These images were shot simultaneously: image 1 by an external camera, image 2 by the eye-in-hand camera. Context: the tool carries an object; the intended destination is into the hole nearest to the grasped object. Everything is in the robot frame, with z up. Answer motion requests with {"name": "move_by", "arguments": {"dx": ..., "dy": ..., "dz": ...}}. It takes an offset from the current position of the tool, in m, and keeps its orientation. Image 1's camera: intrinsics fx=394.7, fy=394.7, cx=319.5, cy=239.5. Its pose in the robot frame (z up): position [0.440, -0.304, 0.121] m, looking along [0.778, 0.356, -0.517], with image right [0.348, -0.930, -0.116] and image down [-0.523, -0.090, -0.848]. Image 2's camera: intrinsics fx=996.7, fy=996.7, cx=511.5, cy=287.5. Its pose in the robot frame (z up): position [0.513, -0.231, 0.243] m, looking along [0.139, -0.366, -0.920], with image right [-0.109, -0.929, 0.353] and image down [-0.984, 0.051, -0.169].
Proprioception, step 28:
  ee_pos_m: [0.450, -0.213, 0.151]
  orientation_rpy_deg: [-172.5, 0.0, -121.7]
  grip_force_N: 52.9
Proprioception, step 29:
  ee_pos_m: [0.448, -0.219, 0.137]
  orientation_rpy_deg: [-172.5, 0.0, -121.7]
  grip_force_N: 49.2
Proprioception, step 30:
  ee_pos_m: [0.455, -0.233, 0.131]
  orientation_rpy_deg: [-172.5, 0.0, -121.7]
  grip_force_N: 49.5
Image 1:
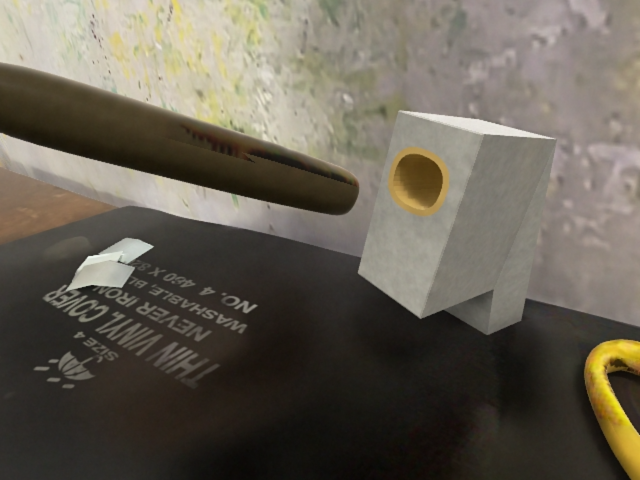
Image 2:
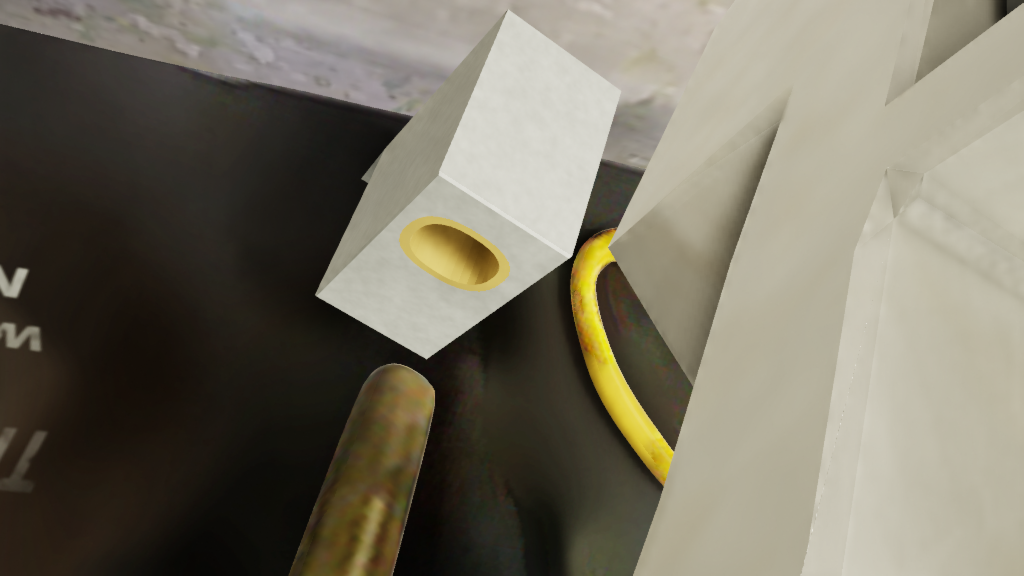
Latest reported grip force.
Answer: 49.5 N

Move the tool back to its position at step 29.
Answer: {"name": "move_by", "arguments": {"dx": -0.007, "dy": 0.014, "dz": 0.006}}
